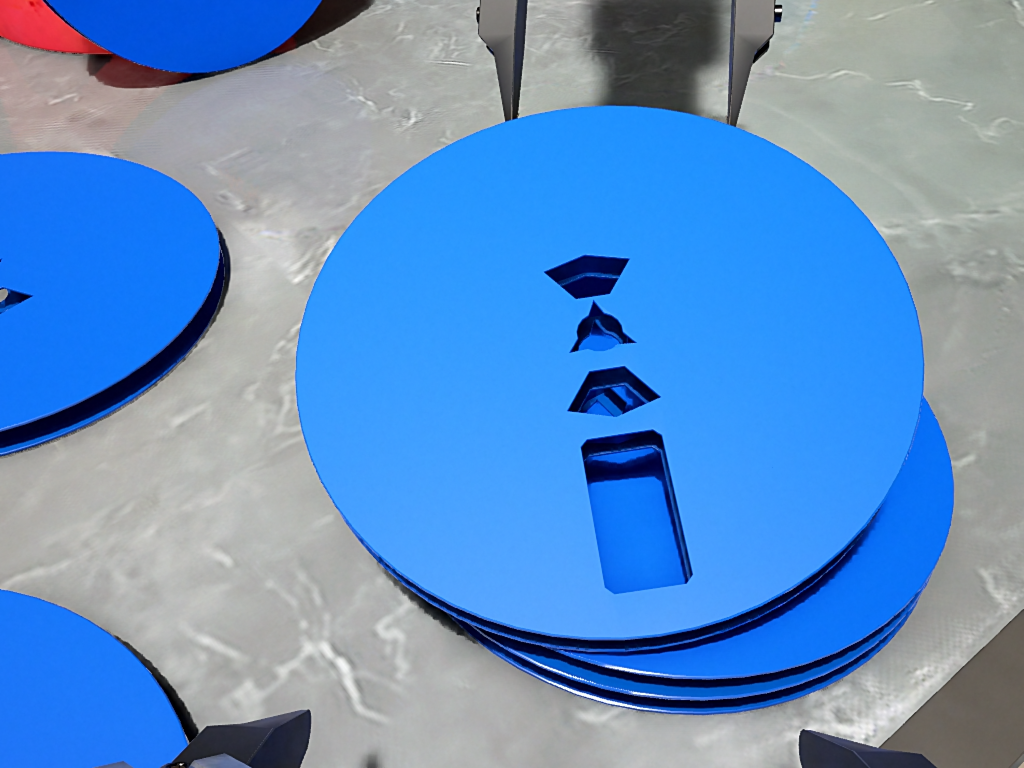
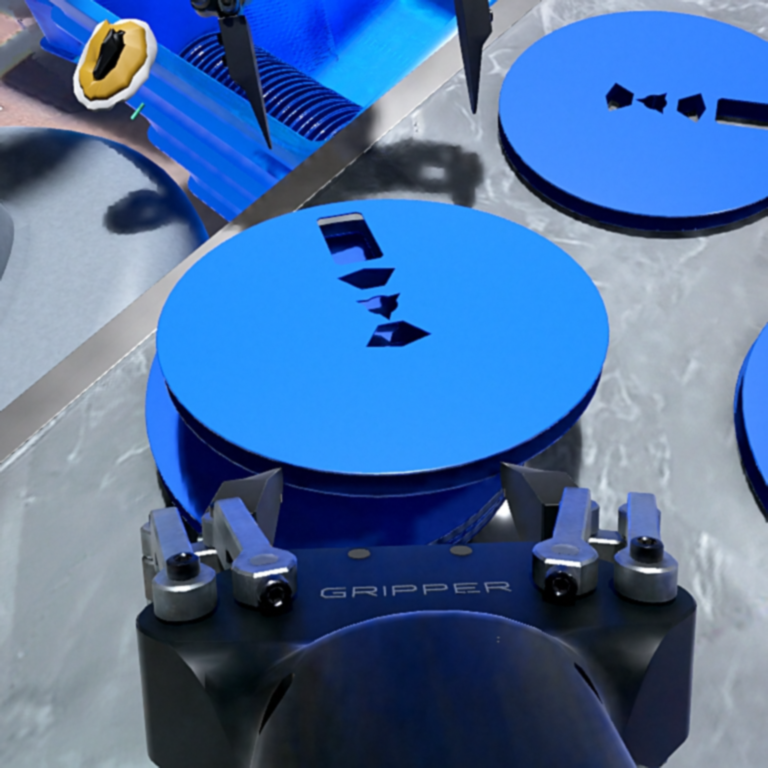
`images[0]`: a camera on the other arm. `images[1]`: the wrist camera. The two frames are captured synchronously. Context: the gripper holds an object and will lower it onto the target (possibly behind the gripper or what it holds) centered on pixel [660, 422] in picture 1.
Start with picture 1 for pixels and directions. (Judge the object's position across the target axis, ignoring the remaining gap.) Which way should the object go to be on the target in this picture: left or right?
right

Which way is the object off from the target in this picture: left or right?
left

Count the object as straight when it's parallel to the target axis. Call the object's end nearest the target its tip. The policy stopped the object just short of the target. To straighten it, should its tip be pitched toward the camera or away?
Its tip should be pitched toward the camera.

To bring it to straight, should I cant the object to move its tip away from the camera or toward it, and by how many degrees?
Tip toward the camera, 17°

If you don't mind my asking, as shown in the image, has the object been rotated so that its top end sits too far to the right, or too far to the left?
Its top end sits 3° too far to the left.

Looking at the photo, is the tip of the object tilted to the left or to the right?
To the right.

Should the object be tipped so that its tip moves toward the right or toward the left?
Its tip should move toward the left.
